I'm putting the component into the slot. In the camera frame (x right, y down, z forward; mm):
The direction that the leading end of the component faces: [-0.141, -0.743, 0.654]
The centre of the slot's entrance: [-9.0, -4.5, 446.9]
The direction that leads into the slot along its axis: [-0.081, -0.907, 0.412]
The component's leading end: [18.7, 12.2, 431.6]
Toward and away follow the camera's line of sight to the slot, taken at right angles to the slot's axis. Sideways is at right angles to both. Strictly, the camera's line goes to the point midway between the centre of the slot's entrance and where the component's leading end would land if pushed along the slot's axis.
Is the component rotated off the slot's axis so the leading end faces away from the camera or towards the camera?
away

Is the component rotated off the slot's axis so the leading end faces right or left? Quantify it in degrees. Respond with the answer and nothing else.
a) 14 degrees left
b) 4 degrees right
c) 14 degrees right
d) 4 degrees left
d

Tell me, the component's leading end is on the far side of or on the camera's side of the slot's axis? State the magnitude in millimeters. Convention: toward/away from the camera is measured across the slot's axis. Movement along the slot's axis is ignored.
camera's side, 5.8 mm

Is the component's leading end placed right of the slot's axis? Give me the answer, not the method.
yes
